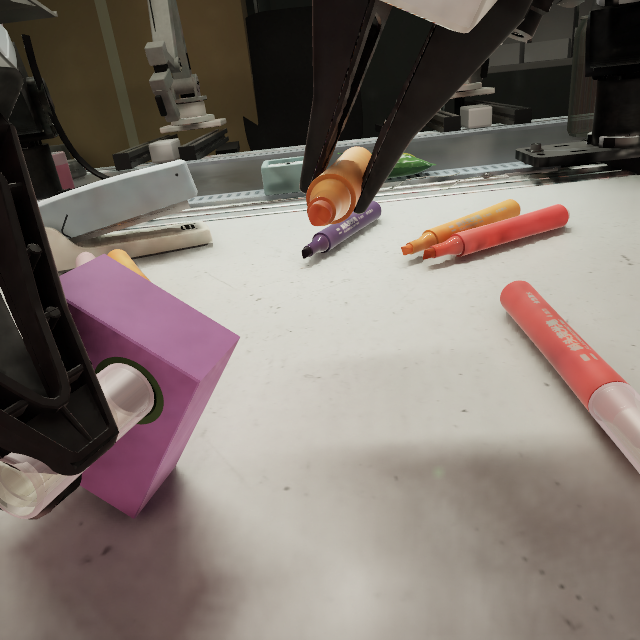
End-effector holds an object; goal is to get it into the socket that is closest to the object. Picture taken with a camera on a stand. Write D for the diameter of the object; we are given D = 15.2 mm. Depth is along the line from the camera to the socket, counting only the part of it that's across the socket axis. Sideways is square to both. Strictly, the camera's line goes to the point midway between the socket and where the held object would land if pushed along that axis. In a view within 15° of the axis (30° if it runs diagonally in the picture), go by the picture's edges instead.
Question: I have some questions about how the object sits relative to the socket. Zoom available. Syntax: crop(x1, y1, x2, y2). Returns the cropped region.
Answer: crop(0, 280, 230, 510)
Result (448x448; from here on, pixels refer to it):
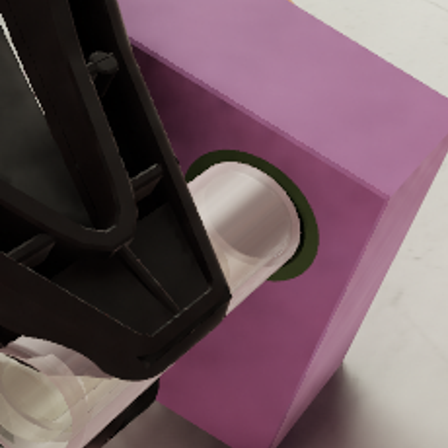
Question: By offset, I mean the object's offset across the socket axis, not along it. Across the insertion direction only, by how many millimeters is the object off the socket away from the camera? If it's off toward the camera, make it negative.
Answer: -4.2 mm
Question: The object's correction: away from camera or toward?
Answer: Away from the camera.
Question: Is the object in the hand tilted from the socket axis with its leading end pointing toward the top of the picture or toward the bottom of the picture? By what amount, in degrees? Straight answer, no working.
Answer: down, 2 degrees
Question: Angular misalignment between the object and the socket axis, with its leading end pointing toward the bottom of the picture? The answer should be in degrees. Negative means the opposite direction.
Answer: 2
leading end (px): [248, 214]
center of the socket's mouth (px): [249, 217]
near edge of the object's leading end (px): [280, 185]
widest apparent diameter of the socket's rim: 125 px
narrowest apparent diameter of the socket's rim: 86 px
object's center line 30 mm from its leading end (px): [68, 362]
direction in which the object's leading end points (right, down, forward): [0.29, -0.38, 0.87]
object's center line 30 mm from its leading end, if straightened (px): [75, 372]
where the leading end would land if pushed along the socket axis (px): [264, 200]
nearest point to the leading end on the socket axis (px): [233, 232]
